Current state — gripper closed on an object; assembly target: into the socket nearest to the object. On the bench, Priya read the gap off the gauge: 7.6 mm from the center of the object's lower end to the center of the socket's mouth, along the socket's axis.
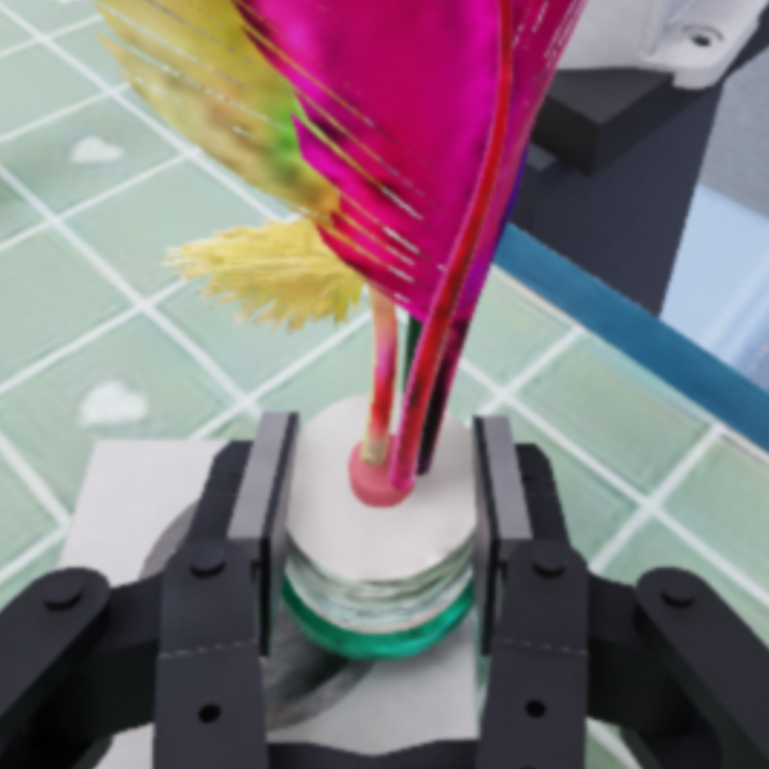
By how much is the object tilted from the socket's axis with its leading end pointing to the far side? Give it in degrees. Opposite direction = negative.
1
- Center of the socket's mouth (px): [269, 587]
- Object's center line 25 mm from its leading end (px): [382, 478]
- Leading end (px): [382, 550]

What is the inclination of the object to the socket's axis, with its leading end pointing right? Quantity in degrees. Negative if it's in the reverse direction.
1
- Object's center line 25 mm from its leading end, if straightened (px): [385, 476]
